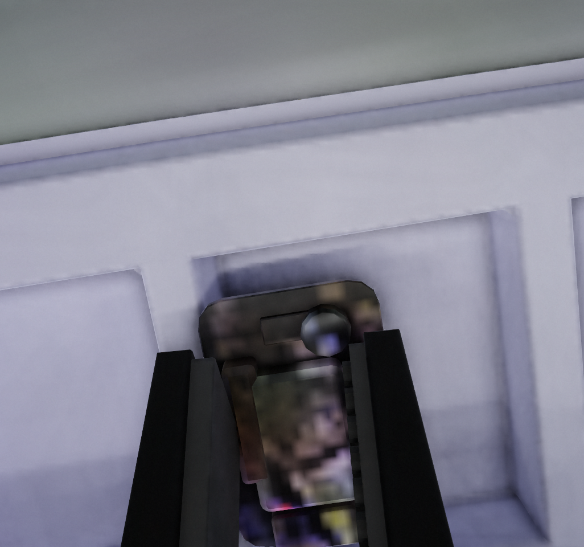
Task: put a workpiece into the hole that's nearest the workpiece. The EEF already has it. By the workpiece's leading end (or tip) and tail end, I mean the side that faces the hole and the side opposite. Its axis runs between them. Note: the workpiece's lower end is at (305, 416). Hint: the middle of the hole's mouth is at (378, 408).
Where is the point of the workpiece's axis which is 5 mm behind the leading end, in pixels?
(306, 430)
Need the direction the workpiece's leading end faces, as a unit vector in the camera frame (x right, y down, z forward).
[0.03, -0.23, 0.97]
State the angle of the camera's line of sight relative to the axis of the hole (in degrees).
26°
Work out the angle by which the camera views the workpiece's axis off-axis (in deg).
23°
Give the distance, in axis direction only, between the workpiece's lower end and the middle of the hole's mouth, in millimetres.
2.4 mm
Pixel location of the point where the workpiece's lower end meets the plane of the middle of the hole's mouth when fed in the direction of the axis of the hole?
(305, 408)
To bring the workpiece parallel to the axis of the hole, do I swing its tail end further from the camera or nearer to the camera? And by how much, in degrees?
further, 3°
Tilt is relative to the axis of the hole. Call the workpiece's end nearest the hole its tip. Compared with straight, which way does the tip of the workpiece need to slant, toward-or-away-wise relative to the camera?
Toward the camera
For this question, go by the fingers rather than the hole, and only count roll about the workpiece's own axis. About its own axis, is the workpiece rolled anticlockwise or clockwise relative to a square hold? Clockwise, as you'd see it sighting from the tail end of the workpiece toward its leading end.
anticlockwise
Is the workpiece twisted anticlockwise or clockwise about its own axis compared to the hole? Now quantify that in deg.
0°
